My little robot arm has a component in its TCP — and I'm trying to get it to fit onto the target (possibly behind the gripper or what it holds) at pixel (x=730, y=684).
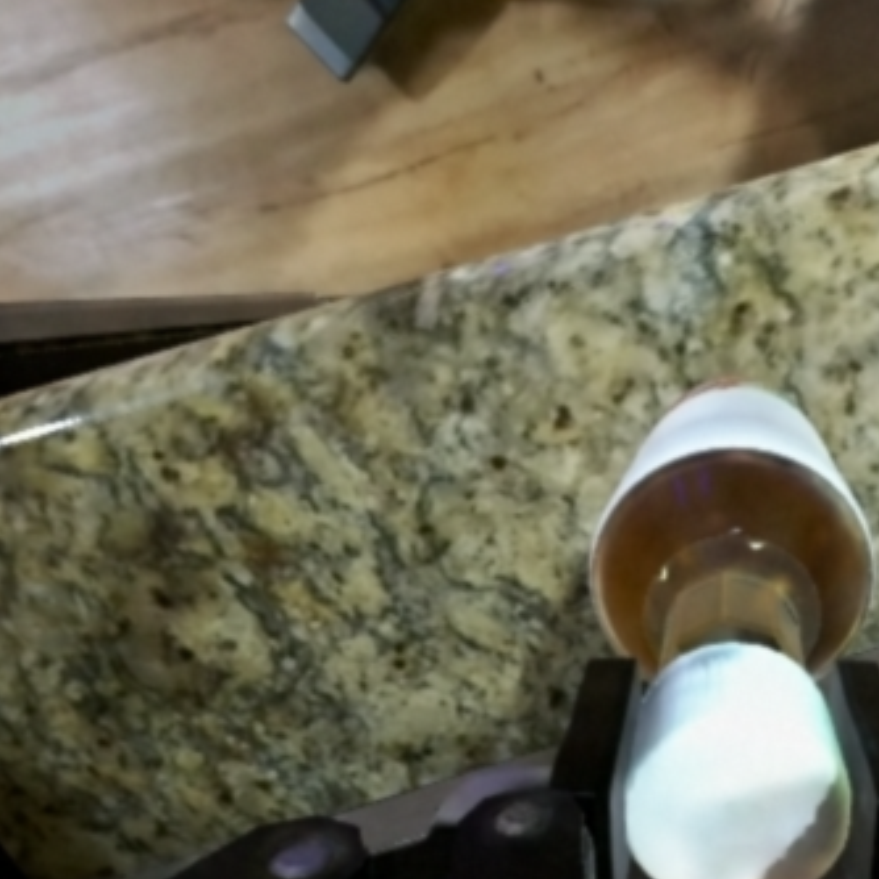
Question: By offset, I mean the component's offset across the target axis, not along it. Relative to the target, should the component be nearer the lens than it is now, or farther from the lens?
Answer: Nearer
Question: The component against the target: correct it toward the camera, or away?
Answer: toward the camera
